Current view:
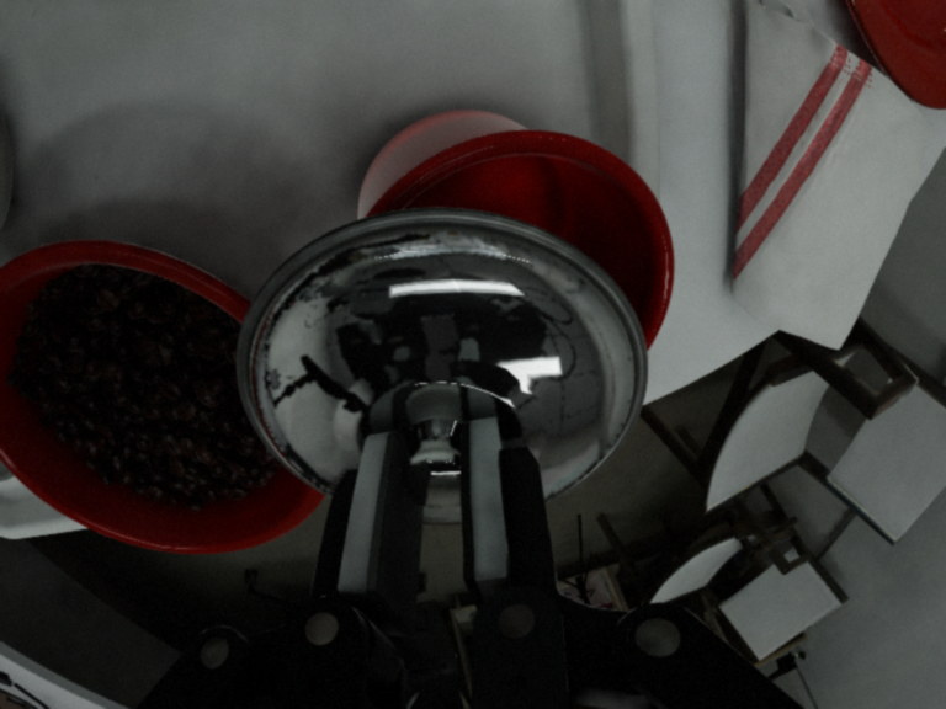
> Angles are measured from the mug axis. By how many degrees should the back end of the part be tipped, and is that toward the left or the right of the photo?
10°, toward the right.
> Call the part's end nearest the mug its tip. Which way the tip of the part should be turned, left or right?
It should be turned to the left.
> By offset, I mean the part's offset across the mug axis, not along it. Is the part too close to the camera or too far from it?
Too far
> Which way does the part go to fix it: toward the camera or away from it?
Toward the camera, 2.3 mm.
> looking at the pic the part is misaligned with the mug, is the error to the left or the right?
to the left
